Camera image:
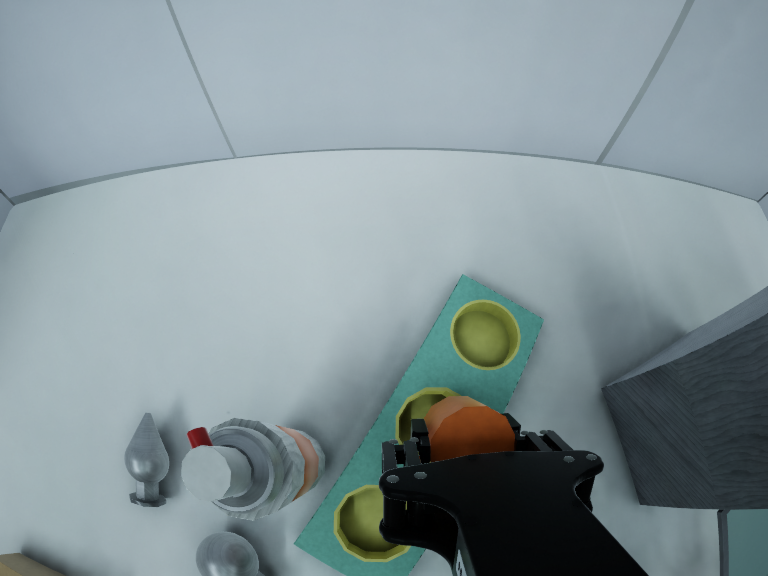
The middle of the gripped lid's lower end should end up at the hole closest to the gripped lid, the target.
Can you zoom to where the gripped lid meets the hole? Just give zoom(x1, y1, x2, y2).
zoom(340, 370, 500, 530)
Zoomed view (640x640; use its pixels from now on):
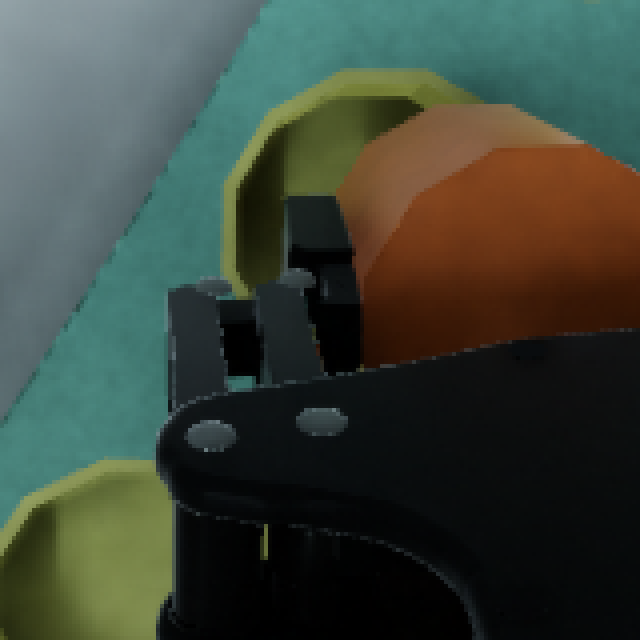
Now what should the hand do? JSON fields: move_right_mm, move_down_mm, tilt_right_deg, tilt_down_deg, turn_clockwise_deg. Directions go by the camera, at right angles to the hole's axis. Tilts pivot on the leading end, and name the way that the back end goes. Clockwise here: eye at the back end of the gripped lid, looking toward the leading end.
{"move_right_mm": -10.4, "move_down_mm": -3.1, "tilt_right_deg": 1, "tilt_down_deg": -16, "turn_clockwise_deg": 0}
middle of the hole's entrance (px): (386, 228)
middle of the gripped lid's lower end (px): (466, 243)
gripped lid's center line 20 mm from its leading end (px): (497, 275)
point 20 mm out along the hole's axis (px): (411, 221)
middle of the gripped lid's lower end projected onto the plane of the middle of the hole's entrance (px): (455, 245)
